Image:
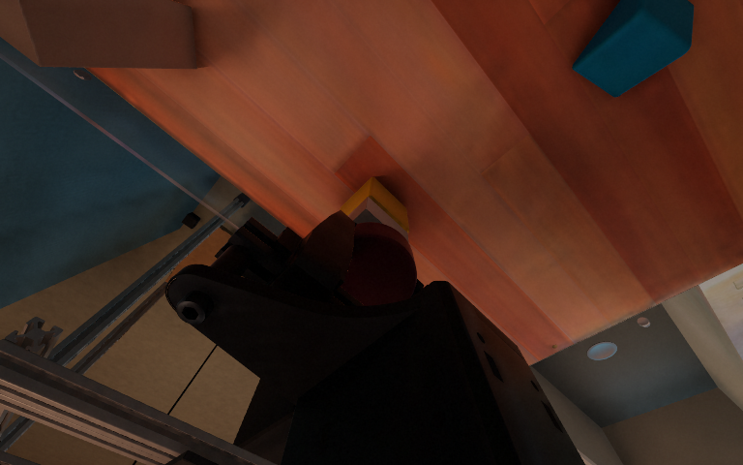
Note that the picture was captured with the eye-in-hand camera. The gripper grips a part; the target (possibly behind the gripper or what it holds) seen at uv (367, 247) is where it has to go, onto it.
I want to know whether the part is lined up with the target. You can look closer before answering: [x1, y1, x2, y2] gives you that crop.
[260, 140, 430, 310]
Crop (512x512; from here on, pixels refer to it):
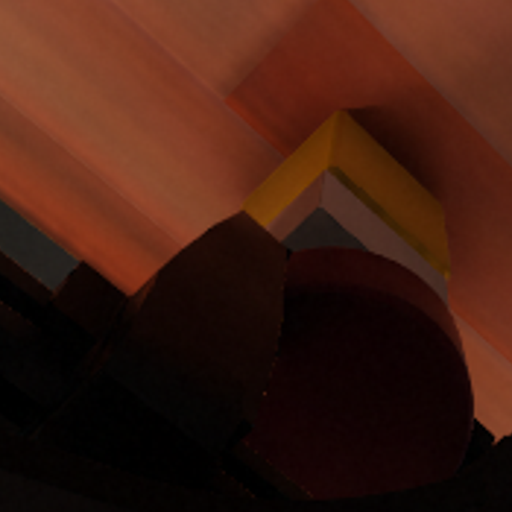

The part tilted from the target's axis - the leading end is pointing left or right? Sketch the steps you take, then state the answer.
Leading end at (329, 370)
10 mm back along its center line: (332, 402)
If it were straight, that would be at (325, 411)
The difference has a component of 6.2 px right
At about 7.08 px/mm, that's 6.2 / 7.08 = 0.9 mm
Its back end leans asin(0.9 / 10) = 5° that way, so its leading end points left
Final answer: Left

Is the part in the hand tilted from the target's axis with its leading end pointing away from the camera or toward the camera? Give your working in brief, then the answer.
Leading end at (329, 370)
10 mm back along its center line: (332, 402)
If it were straight, that would be at (325, 411)
The difference has a component of 8.7 px toward the camera
At about 5.66 px/mm, that's 8.7 / 5.66 = 1.5 mm
Its back end leans asin(1.5 / 10) = 9° that way, so its leading end points away from the camera
Final answer: Away

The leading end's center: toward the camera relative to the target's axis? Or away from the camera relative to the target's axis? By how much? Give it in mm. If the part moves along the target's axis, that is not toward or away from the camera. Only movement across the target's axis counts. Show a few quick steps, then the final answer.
Leading end at (329, 370), target at (323, 322)
Gap along the axis ≈ 8.3 mm
Pushed straight on, it lands at (332, 340)
Its miss has a component of 16.7 px away from the camera
Scale that way ≈ 5.28 px/mm
Offset = 16.7 / 5.28 = 3.2 mm
Final answer: Away, 3.2 mm

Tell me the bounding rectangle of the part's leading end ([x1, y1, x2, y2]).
[194, 244, 460, 484]

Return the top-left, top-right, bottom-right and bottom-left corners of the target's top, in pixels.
(193, 322), (319, 203), (454, 324), (325, 426)

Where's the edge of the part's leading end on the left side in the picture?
(194, 361)

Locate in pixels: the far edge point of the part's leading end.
(318, 484)

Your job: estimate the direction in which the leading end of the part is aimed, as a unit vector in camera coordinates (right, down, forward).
[-0.05, -0.35, 0.93]

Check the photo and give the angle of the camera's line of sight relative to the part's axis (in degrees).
27 degrees
